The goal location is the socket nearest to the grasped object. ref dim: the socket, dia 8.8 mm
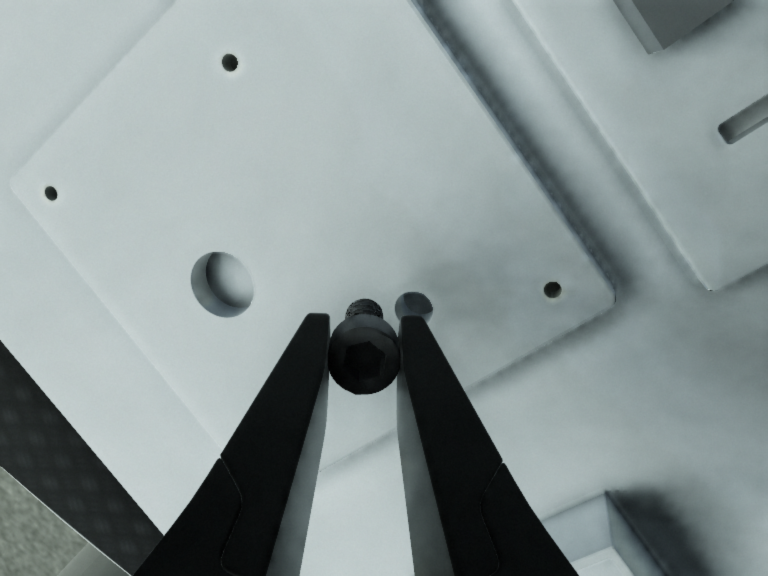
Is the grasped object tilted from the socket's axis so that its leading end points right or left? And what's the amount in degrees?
left, 15°
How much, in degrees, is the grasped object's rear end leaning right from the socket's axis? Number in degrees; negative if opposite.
15
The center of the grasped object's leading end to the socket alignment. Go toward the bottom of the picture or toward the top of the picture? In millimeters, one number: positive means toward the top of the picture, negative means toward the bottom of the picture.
-2
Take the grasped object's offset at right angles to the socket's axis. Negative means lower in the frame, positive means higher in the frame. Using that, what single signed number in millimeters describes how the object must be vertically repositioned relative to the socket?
-2 mm
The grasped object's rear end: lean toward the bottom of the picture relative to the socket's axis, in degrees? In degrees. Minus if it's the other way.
-4
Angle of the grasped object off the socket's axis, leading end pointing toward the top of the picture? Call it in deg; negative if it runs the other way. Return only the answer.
-4
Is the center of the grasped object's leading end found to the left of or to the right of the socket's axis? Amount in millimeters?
left, 9 mm
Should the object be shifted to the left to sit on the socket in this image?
No
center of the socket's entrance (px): [413, 309]
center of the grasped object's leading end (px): [364, 316]
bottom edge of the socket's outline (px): [413, 327]
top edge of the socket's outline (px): [414, 291]
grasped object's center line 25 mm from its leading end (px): [364, 355]
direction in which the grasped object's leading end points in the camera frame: [-0.03, -0.24, 0.97]
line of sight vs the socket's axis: 23°
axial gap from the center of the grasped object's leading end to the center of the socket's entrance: 12 mm
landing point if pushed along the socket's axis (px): [377, 299]
